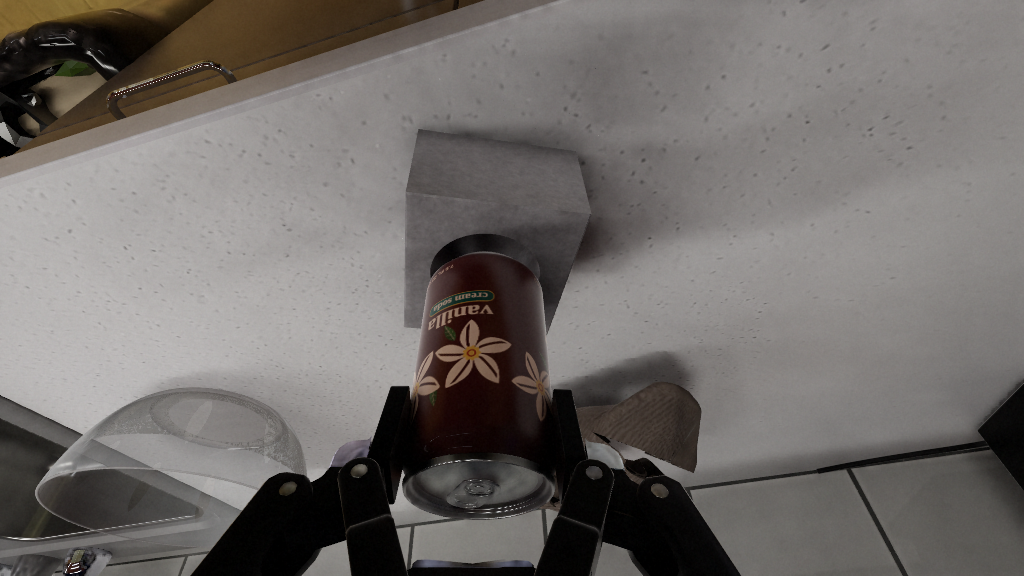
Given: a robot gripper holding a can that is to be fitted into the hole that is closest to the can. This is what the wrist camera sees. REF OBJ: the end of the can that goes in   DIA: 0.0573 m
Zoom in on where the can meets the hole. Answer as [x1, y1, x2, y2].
[340, 110, 720, 490]
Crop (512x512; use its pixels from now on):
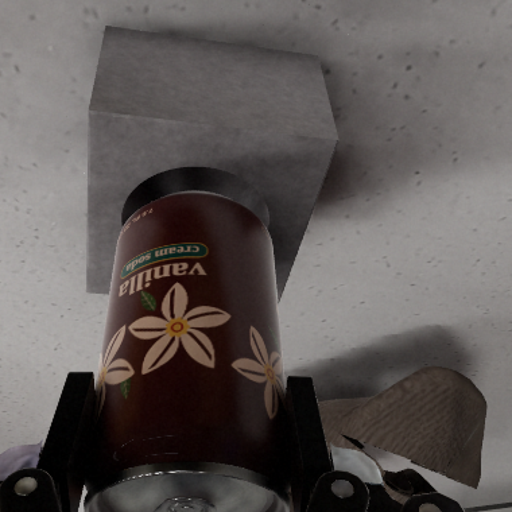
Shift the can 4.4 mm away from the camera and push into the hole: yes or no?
Yes. It's already straight, so go ahead.
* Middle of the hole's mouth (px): (195, 223)
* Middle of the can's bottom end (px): (196, 235)
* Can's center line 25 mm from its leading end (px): (194, 286)
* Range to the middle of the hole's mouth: 25.1 cm
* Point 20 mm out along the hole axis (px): (195, 261)
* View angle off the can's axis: 45 deg
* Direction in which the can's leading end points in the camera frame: [-0.02, -0.71, 0.70]
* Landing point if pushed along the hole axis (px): (196, 215)
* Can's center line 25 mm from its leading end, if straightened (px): (195, 287)
